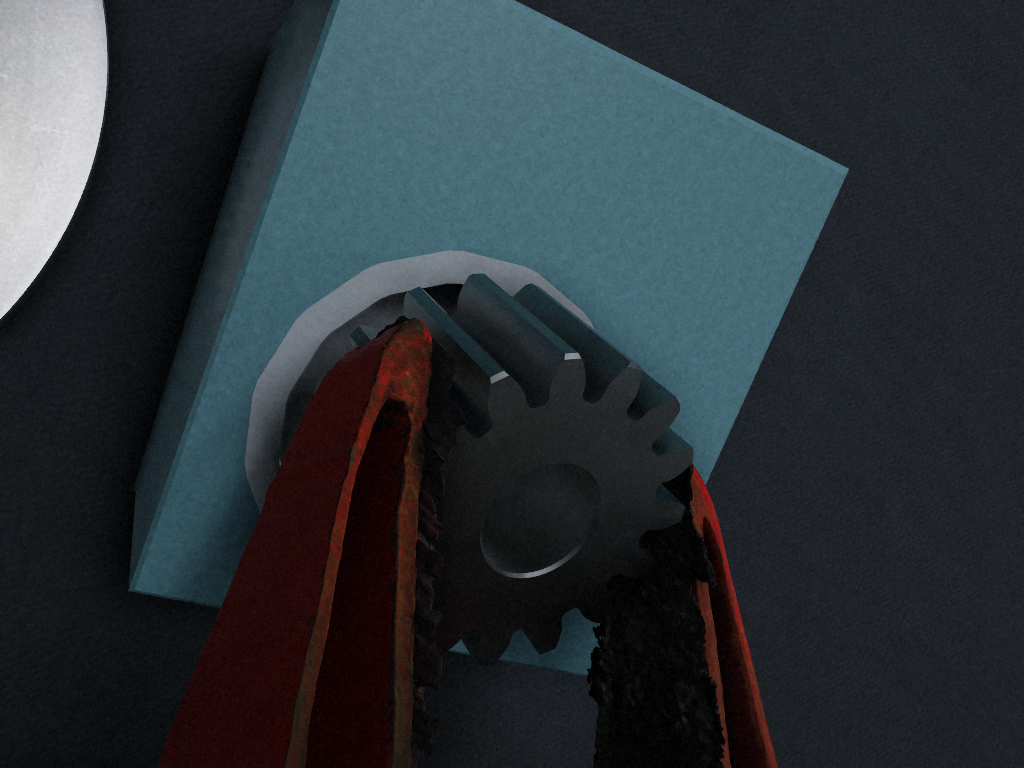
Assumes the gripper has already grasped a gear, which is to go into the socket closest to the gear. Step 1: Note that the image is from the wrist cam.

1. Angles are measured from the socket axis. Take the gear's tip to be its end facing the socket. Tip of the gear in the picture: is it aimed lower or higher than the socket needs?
higher
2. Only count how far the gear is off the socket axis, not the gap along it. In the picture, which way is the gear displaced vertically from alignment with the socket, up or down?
Up
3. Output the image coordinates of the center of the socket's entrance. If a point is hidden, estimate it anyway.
(442, 441)
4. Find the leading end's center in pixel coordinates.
(457, 419)
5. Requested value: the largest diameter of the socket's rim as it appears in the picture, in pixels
321 px
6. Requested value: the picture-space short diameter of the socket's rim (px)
287 px
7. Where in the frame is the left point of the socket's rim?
(279, 461)
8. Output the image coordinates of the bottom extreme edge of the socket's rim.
(446, 582)
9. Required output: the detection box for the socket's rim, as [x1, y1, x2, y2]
[280, 283, 589, 583]
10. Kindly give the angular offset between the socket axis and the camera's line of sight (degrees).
26°
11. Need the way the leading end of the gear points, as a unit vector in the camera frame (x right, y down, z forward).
[-0.44, -0.44, 0.79]
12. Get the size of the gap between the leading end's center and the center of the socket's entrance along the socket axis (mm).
4.6 mm
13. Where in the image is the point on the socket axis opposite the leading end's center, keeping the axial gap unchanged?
(451, 452)
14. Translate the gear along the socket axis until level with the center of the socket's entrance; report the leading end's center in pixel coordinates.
(448, 409)
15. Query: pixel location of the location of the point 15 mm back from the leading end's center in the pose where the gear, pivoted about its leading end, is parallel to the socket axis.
(489, 460)
